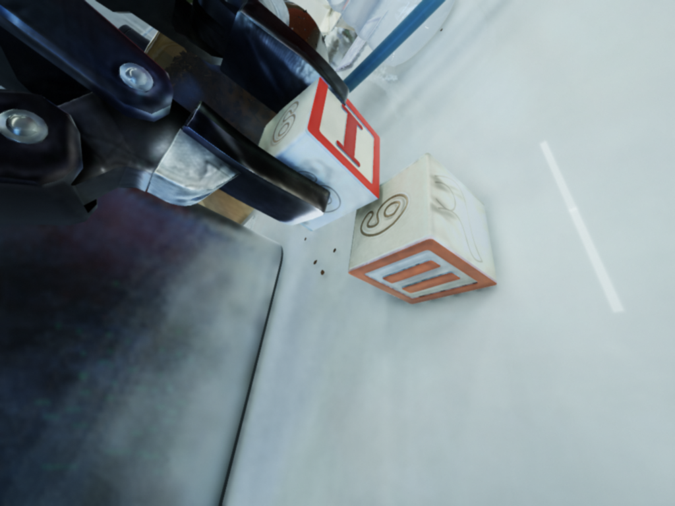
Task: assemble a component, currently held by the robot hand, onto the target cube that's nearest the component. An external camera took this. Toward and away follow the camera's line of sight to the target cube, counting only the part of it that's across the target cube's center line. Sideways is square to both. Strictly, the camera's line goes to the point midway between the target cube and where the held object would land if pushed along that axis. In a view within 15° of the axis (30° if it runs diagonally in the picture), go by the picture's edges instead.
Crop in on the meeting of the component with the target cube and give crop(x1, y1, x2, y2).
crop(190, 50, 460, 320)
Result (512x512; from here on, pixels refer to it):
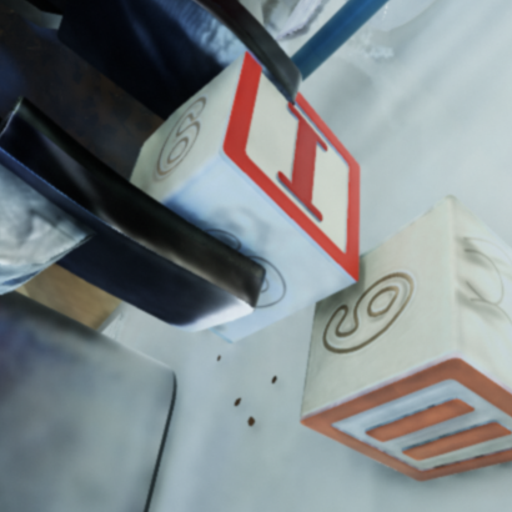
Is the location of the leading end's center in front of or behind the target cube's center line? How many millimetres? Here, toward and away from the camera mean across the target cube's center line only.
Behind, 24.1 mm
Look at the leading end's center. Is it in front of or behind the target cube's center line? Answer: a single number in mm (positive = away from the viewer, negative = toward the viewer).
24.1
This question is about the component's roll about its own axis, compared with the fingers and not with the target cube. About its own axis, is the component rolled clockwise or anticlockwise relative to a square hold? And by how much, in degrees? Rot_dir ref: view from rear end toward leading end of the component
Anticlockwise, 13°
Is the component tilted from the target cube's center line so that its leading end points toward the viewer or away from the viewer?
Away
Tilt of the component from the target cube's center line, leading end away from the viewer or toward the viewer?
Away
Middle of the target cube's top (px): [370, 311]
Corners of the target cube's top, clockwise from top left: [316, 284], [451, 190], [458, 356], [296, 423]
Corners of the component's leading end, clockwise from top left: [249, 239], [363, 164], [359, 283], [229, 346]
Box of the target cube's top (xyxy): [296, 190, 458, 423]
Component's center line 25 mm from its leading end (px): [194, 169]
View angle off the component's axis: 60°
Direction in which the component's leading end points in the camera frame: [0.68, 0.43, 0.59]
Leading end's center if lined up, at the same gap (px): [345, 294]
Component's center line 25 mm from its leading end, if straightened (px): [182, 178]
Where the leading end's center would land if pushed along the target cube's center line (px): [316, 272]
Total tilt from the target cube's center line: 9°
